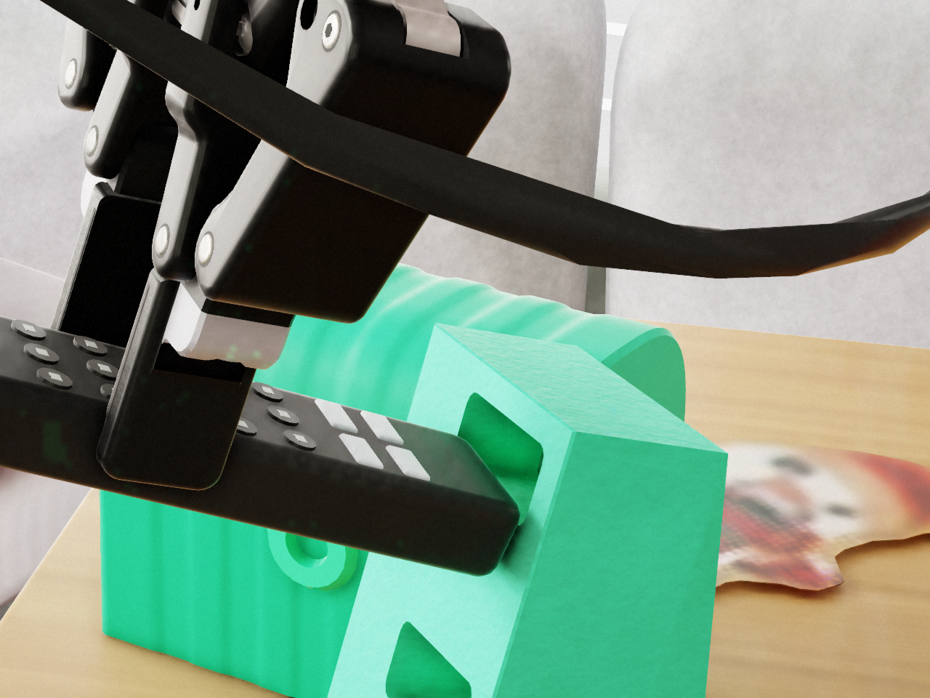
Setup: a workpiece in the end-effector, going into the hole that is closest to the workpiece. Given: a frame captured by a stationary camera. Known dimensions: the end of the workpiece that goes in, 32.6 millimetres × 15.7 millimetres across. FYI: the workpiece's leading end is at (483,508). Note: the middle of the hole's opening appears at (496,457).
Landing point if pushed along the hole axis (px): (489,509)
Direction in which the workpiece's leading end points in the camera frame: [0.84, 0.23, 0.50]
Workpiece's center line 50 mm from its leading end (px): (254,452)

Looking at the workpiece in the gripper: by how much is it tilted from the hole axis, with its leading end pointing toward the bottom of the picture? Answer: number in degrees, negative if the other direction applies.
+6

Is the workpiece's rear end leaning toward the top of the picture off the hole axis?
Yes

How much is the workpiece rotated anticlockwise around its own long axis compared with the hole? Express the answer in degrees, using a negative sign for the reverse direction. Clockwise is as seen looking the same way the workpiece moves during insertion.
-7

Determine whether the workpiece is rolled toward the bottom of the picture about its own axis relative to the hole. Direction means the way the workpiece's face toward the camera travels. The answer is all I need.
Yes
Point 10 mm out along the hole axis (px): (450,451)

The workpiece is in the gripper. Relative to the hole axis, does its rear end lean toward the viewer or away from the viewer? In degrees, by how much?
Toward, 1°

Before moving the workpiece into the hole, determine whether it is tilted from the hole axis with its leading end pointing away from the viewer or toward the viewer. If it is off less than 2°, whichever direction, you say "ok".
ok

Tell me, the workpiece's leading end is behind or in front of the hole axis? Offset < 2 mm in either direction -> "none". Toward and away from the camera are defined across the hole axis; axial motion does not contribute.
none

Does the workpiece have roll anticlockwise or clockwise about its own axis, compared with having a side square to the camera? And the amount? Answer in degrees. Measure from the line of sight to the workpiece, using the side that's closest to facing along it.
Clockwise, 23°
